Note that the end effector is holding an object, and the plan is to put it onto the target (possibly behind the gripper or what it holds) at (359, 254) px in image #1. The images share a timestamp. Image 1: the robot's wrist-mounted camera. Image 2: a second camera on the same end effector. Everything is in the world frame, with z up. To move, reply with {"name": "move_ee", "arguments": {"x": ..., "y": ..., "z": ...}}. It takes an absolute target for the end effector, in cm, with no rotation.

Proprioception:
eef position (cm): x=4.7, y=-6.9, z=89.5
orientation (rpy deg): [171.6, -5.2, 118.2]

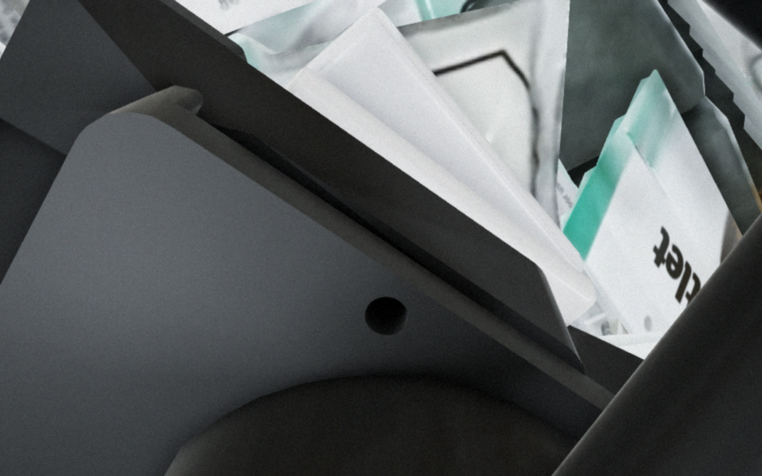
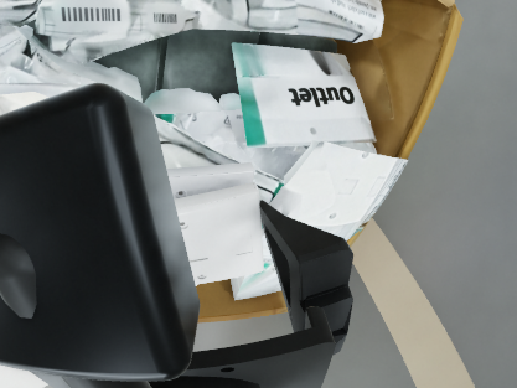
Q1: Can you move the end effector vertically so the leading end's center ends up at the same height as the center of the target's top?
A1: {"name": "move_ee", "arguments": {"x": 4.7, "y": -6.9, "z": 88.8}}

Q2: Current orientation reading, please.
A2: [171.6, -5.2, 118.2]

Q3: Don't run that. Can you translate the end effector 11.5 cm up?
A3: {"name": "move_ee", "arguments": {"x": 4.7, "y": -6.9, "z": 101.0}}
